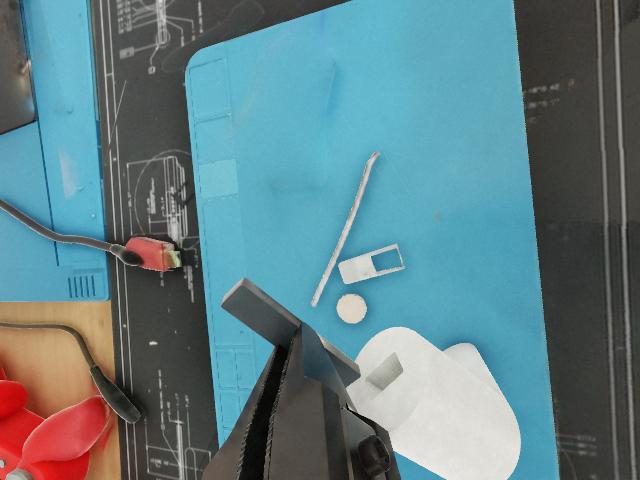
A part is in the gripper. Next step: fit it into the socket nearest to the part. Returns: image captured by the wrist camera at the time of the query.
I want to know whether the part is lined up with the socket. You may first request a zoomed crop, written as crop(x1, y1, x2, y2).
crop(250, 250, 440, 440)
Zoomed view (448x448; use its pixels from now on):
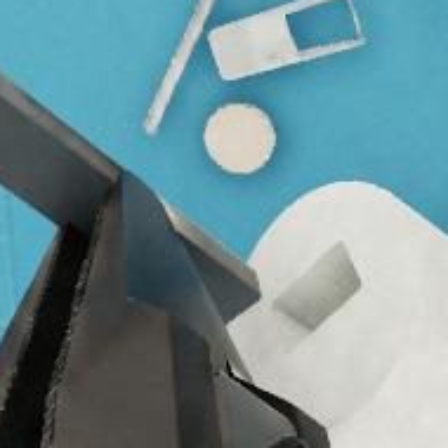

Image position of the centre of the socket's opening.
(313, 296)

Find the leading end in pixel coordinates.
(235, 305)

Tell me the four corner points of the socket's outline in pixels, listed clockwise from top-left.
(269, 304), (341, 238), (363, 286), (284, 357)

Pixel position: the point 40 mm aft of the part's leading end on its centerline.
(17, 143)

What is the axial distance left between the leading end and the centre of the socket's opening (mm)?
7 mm

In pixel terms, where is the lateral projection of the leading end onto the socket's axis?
(276, 271)

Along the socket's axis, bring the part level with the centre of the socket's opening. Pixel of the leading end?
(273, 328)

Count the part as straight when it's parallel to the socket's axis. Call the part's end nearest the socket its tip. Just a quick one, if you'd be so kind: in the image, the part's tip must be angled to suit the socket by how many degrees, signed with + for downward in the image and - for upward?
-4°

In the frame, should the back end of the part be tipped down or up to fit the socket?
down

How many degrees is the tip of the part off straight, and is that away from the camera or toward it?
3°, away from the camera

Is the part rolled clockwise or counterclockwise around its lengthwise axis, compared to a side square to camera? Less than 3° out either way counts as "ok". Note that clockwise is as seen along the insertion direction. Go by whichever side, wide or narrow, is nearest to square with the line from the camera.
clockwise

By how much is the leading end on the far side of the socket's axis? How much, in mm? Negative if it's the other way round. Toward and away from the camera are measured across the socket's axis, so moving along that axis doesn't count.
5

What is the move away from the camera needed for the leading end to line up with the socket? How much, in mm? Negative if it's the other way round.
-5

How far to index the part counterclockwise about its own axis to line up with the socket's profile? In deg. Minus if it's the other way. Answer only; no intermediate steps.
4

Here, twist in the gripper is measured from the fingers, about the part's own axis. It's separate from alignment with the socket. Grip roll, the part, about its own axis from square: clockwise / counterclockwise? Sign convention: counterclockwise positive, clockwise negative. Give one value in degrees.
-1
